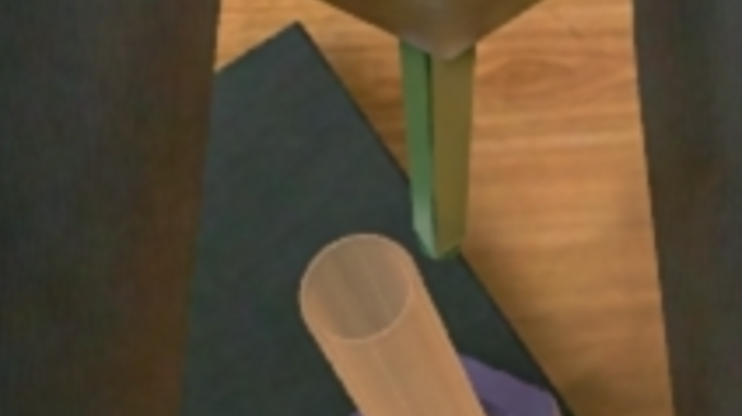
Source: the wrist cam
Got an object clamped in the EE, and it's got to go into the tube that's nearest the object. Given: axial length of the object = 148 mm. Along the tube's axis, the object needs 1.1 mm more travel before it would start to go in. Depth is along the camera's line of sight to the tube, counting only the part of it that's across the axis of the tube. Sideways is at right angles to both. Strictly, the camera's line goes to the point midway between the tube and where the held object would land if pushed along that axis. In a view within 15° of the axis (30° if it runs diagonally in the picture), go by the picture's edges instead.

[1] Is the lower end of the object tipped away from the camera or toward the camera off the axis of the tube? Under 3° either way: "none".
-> Away
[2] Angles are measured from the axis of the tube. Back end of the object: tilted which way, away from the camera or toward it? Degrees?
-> Toward the camera, 19°
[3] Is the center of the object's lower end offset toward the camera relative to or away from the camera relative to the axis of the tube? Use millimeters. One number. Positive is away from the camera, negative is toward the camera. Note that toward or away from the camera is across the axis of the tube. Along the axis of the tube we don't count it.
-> 0
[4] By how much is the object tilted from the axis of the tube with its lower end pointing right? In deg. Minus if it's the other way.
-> -3
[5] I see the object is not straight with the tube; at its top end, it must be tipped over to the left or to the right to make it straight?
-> It must be tipped to the left.
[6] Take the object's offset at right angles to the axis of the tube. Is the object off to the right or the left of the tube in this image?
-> The right
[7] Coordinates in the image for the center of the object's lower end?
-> (440, 240)
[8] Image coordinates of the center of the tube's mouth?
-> (358, 289)
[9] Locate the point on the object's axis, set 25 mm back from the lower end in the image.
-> (439, 198)
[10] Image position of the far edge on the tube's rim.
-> (339, 247)
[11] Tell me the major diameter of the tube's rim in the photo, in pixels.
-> 104
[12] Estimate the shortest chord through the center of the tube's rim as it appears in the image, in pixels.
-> 92
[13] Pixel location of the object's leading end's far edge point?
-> (431, 221)
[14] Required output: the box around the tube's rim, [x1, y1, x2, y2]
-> [308, 242, 408, 338]
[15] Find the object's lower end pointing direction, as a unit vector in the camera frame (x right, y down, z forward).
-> [-0.02, 0.35, 0.94]
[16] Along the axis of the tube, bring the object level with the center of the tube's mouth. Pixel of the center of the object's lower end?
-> (442, 245)
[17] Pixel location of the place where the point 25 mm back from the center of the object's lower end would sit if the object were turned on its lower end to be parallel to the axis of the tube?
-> (392, 129)
